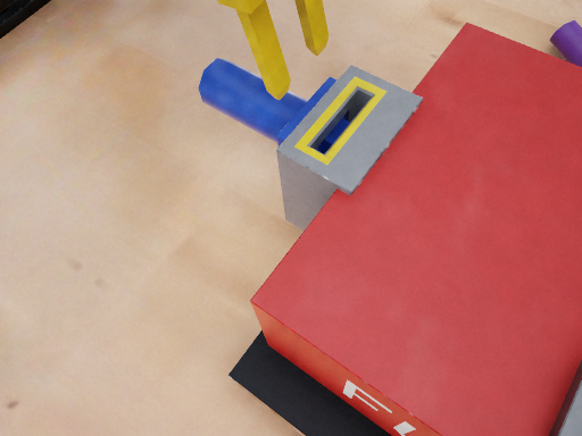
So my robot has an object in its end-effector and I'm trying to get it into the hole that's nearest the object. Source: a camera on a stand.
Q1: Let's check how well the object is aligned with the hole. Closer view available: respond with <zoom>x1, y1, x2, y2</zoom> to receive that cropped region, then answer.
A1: <zoom>160, 0, 400, 240</zoom>
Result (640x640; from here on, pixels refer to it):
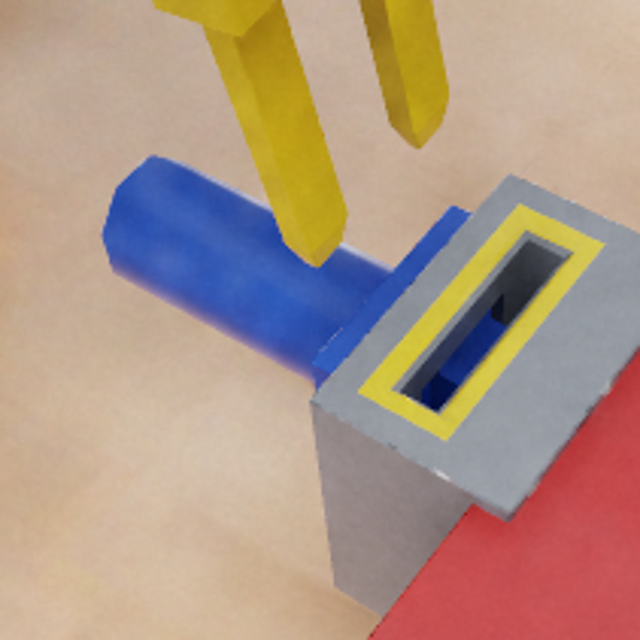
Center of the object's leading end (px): [376, 193]
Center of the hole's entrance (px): [484, 315]
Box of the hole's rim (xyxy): [390, 227, 573, 413]
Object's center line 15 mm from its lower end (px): [346, 85]
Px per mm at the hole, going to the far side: 6.8
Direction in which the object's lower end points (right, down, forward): [0.22, 0.47, 0.86]
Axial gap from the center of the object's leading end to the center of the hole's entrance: 11 mm
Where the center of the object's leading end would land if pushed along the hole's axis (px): [379, 260]
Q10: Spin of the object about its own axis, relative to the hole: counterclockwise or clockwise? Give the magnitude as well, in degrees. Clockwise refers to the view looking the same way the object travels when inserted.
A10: 1 degree clockwise
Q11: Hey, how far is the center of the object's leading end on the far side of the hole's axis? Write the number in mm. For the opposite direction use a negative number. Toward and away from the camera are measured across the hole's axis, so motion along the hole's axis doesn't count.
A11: 8
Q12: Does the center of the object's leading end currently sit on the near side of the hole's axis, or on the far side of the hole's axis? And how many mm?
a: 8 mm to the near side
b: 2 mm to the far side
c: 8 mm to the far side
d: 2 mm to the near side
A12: c
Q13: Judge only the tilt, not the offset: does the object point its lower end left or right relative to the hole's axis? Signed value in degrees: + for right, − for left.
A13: 10
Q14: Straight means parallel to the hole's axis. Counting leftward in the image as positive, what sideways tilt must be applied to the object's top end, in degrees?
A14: -10°
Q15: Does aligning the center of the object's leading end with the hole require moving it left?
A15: No
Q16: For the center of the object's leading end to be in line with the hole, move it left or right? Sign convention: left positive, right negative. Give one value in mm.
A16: -12
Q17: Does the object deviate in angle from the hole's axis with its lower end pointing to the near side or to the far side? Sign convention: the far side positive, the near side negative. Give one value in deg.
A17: 0
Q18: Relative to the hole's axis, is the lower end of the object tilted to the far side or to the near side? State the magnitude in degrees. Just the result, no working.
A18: 0 degrees
